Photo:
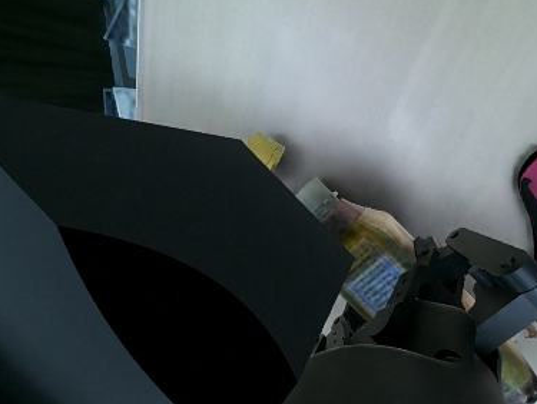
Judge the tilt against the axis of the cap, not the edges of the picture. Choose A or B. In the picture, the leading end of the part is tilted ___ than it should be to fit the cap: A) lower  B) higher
B
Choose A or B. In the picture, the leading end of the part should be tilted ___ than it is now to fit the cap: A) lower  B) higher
A
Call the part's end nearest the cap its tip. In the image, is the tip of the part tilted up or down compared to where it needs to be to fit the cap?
up
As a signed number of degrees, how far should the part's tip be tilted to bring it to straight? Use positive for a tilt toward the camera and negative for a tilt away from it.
+16°
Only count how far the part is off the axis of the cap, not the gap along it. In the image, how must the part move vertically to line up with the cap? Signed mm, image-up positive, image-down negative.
+2.4 mm
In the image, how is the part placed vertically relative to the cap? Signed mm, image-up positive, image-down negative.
-2.4 mm
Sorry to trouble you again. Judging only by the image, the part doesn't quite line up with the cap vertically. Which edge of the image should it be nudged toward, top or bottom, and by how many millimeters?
Top, 2.4 mm
